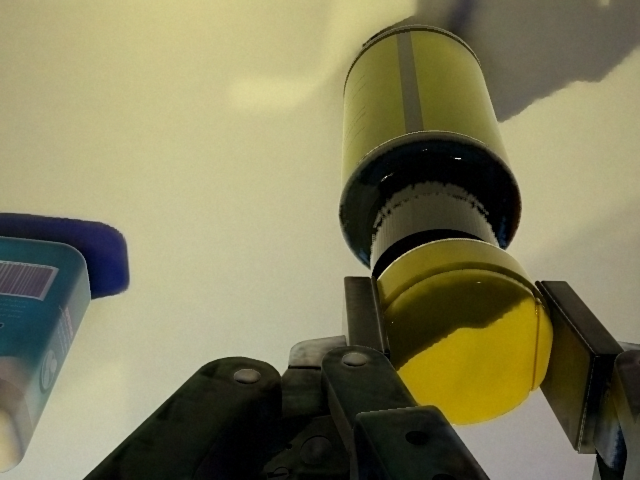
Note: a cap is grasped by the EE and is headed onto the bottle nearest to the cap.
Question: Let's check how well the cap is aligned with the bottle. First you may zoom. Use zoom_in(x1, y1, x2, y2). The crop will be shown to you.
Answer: zoom_in(320, 170, 630, 480)
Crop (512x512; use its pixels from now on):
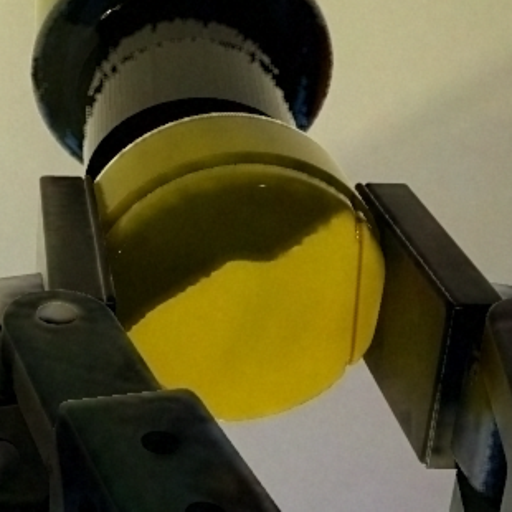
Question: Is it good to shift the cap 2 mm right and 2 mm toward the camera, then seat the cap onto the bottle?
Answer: No. That move goes the wrong way. Tilt the cap's rear end 6° left and 10° away from the camera, pivoting on its leading end. Move the cap 2 mm left and 2 mm toward the camera. Then guide it straight on.
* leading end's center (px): (215,237)
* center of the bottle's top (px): (193,185)
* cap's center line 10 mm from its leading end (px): (228,277)
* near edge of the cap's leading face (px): (197,115)
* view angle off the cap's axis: 34°
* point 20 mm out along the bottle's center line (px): (206,282)
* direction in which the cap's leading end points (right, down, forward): [-0.02, -0.45, 0.89]
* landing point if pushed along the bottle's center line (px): (209,191)
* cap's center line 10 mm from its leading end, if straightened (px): (222,288)
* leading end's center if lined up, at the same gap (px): (199,230)
